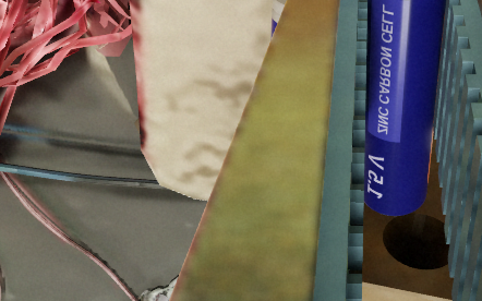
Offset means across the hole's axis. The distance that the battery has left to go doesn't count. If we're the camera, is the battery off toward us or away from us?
toward us
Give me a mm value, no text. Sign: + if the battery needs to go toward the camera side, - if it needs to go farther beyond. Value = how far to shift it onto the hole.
-2.9
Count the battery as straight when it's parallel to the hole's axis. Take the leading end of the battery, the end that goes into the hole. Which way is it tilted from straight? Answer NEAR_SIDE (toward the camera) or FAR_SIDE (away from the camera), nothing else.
FAR_SIDE
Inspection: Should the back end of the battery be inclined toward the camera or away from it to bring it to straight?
The back end should be inclined 7° away from the camera.
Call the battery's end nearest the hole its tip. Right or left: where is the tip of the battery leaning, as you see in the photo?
right
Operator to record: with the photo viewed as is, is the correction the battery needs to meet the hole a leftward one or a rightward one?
Rightward
